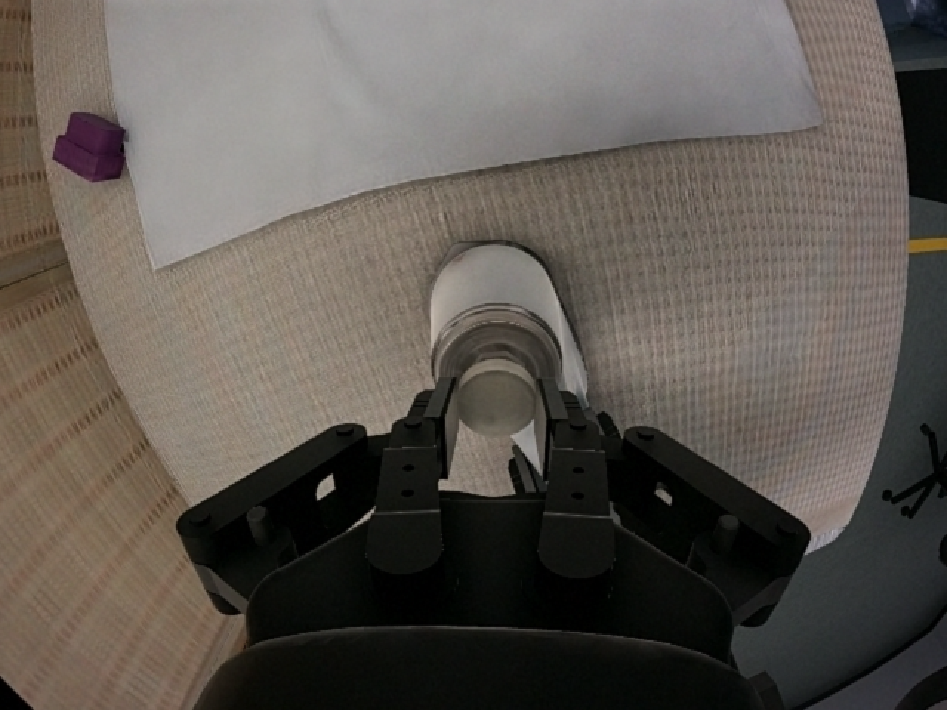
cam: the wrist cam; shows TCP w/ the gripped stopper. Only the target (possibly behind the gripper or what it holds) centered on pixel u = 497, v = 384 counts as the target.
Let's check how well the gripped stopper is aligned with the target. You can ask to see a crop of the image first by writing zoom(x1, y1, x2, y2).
zoom(410, 320, 560, 470)
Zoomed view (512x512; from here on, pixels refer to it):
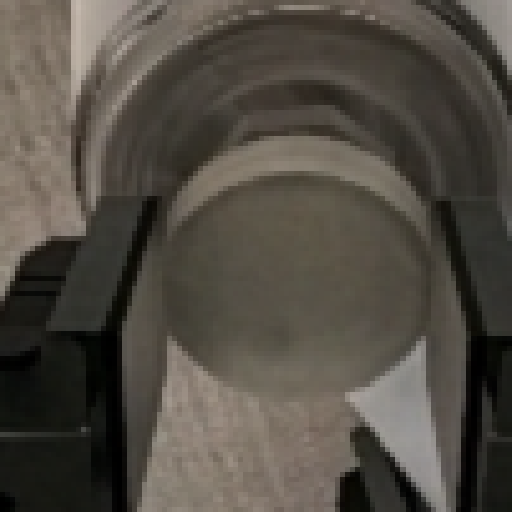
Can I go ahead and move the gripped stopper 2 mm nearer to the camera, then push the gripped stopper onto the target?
Not yet. Swing the gripped stopper's back end 3.1 degrees nearer to the camera, pivoting on its leading end. Then make that move, and guide it straight on.
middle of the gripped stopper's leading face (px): (297, 253)
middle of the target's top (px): (300, 219)
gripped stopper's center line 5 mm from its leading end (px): (297, 277)
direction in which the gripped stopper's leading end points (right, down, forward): [0.05, -0.45, 0.89]
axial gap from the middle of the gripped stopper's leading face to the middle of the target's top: 5 mm
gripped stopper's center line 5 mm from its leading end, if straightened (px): (297, 275)
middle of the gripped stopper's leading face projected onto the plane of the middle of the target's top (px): (296, 233)
